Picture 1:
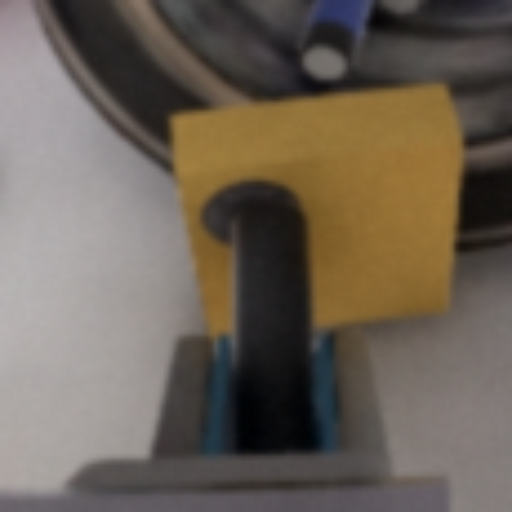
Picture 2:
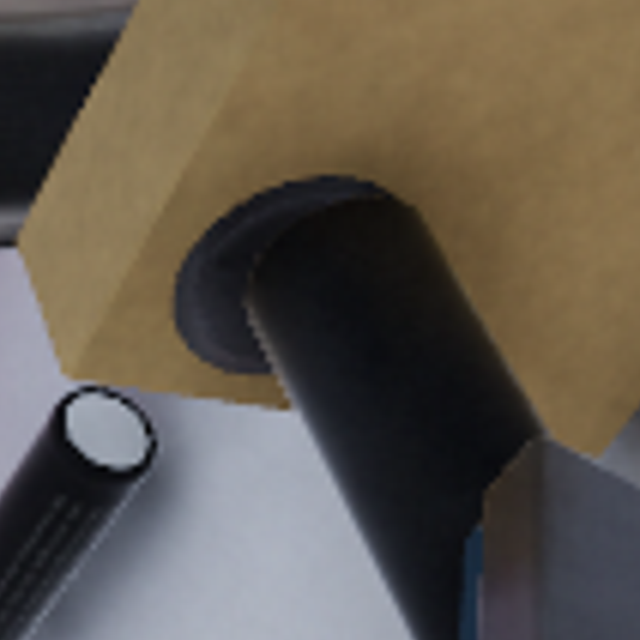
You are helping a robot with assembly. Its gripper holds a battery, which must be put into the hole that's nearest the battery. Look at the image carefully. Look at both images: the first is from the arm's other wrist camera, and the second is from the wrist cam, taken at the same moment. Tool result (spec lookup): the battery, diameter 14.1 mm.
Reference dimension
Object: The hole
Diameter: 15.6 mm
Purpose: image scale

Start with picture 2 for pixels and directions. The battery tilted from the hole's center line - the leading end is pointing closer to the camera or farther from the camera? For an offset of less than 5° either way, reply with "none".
closer

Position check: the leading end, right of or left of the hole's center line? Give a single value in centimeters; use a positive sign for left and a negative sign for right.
-0.29

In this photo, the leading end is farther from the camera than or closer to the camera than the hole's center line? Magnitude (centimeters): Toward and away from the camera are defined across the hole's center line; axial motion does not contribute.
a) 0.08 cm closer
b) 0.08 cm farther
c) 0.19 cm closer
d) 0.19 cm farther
c

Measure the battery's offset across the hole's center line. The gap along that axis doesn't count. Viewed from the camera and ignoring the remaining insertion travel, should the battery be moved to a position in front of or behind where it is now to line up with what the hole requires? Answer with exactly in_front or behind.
behind

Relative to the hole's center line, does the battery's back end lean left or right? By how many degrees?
1° right

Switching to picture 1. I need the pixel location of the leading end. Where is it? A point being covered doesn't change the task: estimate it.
(270, 216)

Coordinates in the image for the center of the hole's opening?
(251, 215)

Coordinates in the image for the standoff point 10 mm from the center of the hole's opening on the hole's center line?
(256, 255)

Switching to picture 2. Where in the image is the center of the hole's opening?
(297, 279)

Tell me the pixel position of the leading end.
(328, 249)

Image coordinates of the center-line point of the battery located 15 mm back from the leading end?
(415, 411)

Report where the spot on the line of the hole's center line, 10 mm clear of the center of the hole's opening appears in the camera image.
(345, 374)

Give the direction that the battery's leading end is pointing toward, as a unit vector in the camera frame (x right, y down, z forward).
[-0.42, -0.78, 0.46]

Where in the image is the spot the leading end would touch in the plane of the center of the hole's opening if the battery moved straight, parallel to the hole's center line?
(325, 244)

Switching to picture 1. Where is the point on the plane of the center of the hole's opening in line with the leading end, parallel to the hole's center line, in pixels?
(270, 214)

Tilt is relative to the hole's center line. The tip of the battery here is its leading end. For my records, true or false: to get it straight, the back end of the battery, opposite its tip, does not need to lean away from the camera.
True
